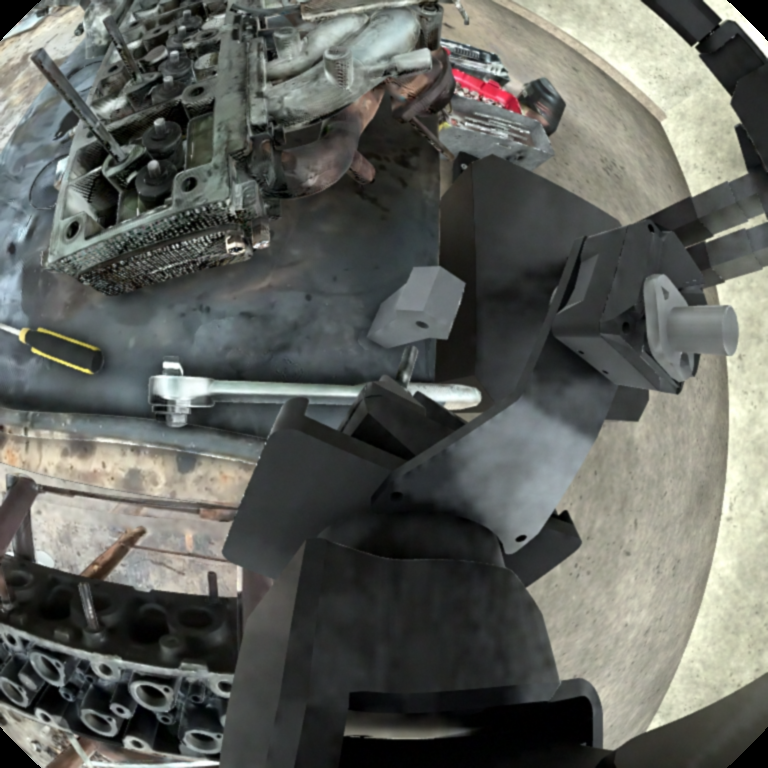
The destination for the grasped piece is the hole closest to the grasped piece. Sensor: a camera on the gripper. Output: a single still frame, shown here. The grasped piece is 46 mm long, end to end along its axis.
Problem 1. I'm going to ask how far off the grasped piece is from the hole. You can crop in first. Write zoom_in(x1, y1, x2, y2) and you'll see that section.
zoom_in(350, 270, 480, 400)
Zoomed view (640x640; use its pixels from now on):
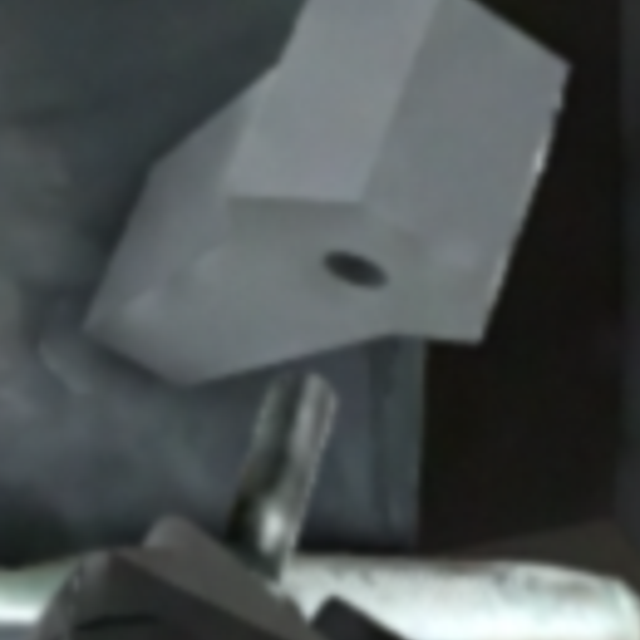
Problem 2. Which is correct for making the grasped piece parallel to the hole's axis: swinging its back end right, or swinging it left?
Left
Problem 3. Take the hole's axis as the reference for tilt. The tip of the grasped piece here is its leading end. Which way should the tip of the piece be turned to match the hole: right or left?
Right
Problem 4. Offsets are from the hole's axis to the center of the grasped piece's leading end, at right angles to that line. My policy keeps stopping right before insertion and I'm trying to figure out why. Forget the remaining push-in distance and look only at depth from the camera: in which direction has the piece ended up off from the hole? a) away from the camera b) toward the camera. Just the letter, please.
b
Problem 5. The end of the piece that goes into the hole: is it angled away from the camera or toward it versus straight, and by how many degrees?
Away from the camera, 25°
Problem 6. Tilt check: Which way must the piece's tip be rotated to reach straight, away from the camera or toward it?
The tip must be rotated 25° toward the camera.
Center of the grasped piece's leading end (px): (303, 393)
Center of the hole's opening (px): (355, 270)
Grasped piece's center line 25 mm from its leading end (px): (253, 554)
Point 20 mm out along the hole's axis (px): (298, 414)
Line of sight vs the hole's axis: 67°
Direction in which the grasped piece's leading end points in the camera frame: [0.26, -0.75, 0.60]
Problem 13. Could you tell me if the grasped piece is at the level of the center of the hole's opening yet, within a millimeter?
No
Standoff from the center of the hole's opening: 19 mm
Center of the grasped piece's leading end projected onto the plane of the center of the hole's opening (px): (356, 258)
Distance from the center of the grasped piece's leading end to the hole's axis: 4 mm
